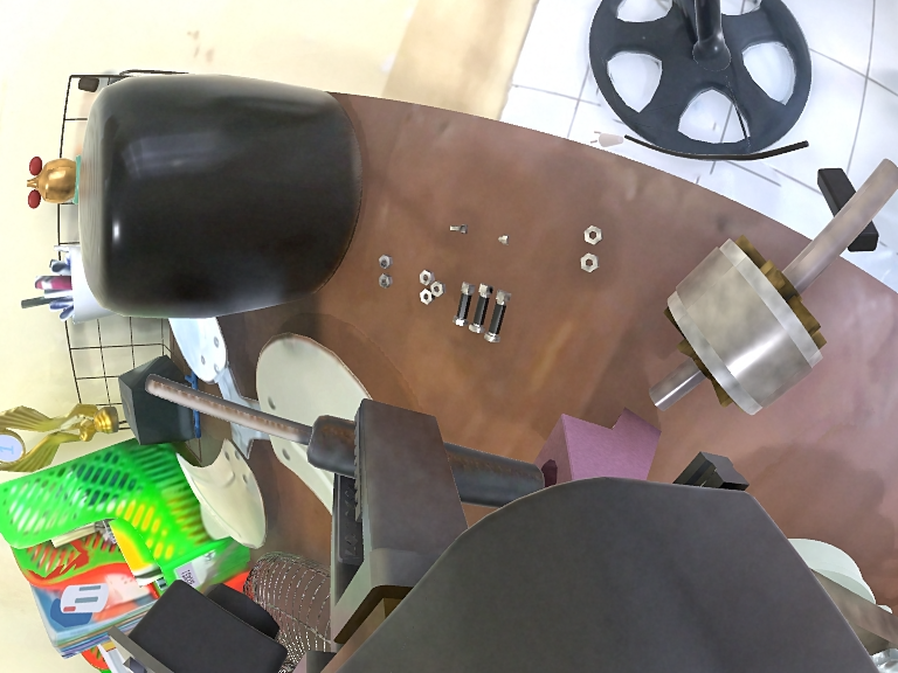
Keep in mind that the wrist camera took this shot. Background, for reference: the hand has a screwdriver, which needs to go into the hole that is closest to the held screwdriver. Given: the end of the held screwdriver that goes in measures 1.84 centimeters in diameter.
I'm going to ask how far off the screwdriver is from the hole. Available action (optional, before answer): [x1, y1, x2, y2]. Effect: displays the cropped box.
[420, 400, 580, 560]
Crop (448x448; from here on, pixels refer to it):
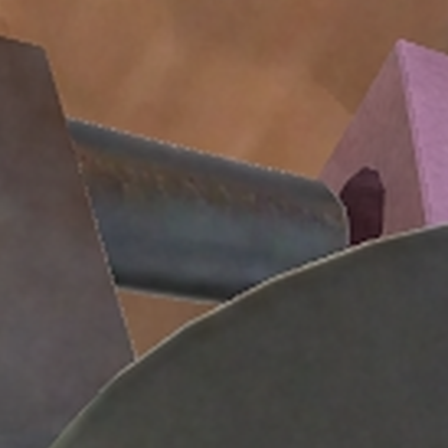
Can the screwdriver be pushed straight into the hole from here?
No. Tilt the screwdriver's rear end 5° toward the top of the picture and 16° to the far side, pivoting on its leading end. Shift the screwdriver 4 mm to the near side. Then push it straight in.
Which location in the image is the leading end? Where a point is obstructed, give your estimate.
[318, 249]
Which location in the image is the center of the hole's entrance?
[343, 253]
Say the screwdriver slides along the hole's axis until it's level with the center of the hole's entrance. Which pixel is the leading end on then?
[331, 252]
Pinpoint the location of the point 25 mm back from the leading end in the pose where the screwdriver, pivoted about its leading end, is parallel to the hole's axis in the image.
[134, 194]
